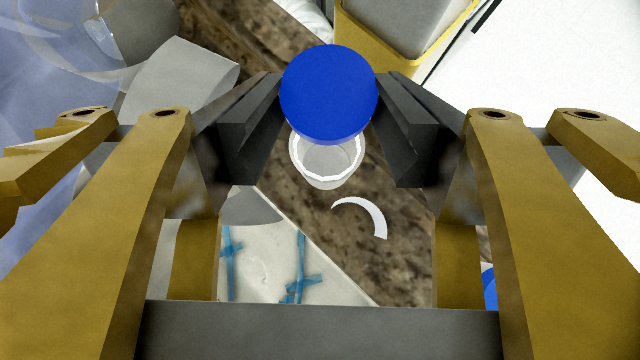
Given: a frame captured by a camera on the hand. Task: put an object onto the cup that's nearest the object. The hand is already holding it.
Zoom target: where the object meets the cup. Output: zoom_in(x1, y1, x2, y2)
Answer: zoom_in(240, 30, 420, 210)
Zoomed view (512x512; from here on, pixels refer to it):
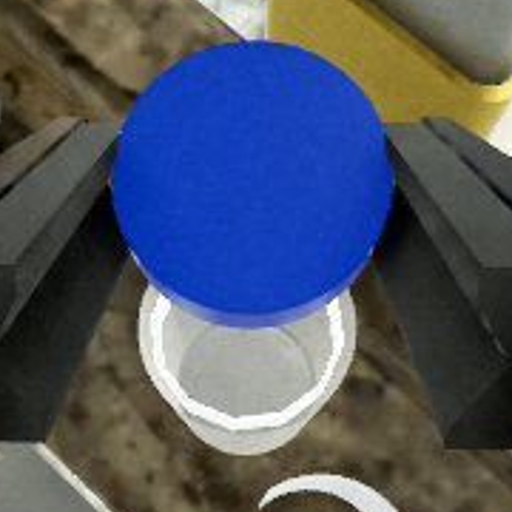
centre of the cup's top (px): [246, 329]
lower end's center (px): [251, 199]
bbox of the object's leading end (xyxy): [121, 74, 383, 328]
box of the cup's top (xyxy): [152, 239, 342, 423]
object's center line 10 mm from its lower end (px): [251, 174]
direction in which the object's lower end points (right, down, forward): [0.03, 0.08, 1.00]
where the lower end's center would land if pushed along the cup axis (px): [249, 253]
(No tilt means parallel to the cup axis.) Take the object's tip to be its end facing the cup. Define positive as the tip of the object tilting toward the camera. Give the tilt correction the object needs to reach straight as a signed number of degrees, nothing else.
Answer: 5
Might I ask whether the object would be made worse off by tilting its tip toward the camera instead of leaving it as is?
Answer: No
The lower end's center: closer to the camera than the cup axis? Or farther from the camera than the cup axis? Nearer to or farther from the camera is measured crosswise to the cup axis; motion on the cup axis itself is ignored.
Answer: farther
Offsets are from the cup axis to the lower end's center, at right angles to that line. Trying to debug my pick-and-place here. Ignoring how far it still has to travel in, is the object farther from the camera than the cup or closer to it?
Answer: Farther
